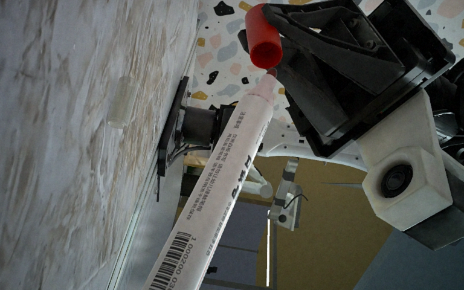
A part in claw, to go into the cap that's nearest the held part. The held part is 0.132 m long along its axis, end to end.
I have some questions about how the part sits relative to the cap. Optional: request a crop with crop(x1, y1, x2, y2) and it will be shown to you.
crop(220, 30, 320, 130)
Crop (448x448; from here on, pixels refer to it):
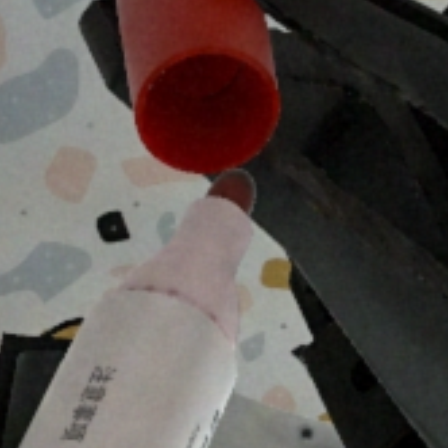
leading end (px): [241, 174]
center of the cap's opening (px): [207, 112]
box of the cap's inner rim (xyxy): [144, 55, 269, 166]
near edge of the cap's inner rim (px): [198, 56]
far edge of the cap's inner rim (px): [215, 165]
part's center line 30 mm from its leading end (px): [147, 377]
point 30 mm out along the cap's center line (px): [232, 283]
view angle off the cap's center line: 31.9°
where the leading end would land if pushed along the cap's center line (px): [233, 124]
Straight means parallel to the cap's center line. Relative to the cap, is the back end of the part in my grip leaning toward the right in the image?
No
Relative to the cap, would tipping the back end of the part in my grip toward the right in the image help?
Yes
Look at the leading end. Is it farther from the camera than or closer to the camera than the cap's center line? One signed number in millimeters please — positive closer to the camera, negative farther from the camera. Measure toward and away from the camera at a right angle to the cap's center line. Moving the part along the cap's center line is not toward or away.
-2
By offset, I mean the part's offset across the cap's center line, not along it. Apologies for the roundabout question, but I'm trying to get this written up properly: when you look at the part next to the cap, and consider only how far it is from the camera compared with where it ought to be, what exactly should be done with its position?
Move it closer to the camera
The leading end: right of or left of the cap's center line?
right
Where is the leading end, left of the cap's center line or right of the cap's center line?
right
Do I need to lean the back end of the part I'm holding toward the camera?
Yes.
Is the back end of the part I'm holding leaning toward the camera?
No.
